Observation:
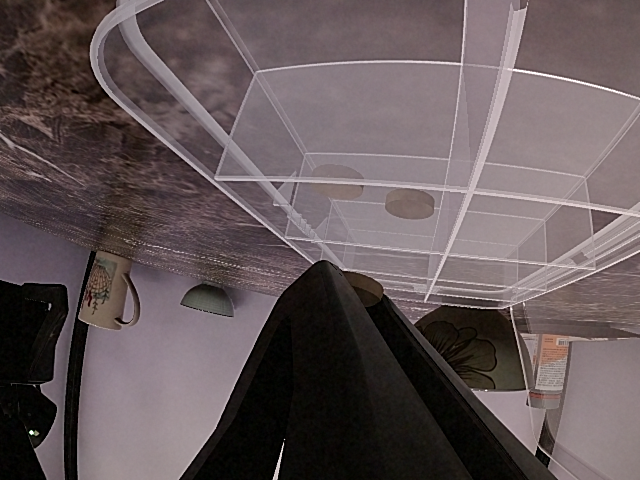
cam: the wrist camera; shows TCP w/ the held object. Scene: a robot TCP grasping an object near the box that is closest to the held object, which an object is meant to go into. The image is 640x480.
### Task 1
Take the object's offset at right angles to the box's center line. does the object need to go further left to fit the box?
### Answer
no
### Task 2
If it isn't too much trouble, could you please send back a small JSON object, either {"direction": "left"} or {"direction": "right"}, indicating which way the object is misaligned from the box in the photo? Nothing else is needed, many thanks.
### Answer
{"direction": "left"}
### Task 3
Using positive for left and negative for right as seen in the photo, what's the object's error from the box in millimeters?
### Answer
+2 mm
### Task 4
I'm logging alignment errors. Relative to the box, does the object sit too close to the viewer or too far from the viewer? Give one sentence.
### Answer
It sits too close to the viewer.
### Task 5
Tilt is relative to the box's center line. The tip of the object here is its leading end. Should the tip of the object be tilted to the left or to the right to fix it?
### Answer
The tip should be tilted to the left.
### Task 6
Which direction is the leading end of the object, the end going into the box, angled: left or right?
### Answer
right
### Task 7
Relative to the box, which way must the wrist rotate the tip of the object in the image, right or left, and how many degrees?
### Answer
Left, 5 degrees
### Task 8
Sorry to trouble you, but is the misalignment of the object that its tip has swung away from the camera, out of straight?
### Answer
Yes
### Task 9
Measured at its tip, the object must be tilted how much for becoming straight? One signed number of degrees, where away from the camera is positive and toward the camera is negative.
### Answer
-13°
